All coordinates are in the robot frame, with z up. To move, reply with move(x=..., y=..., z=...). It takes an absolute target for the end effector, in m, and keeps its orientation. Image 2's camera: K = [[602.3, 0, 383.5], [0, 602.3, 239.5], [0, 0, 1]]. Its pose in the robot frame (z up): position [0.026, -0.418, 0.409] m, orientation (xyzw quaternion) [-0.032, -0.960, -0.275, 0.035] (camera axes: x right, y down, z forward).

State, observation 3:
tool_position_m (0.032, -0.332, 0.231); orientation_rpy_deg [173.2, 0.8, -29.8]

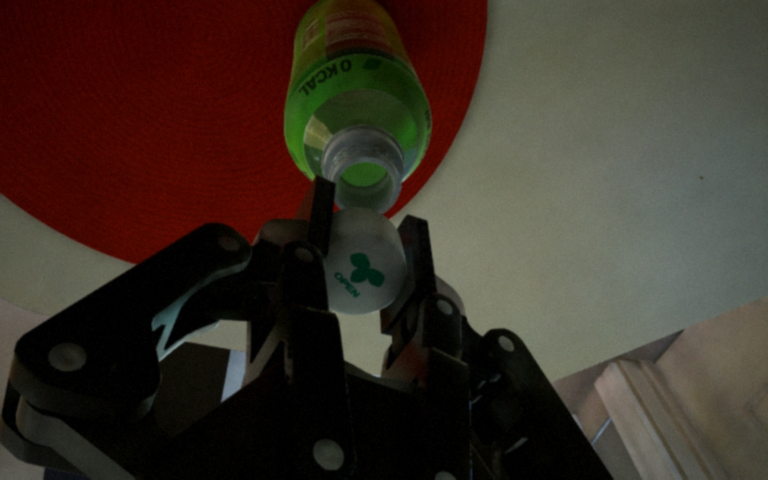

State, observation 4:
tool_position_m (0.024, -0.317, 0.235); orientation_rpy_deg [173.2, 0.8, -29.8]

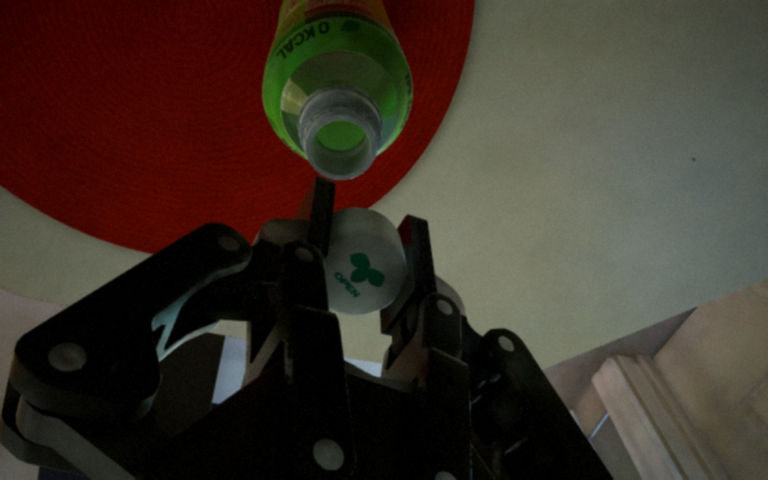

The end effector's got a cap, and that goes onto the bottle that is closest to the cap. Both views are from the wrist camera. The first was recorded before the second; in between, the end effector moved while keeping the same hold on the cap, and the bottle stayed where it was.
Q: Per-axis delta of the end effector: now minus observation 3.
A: (-0.008, 0.015, 0.004)
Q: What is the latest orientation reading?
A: [173.2, 0.8, -29.8]
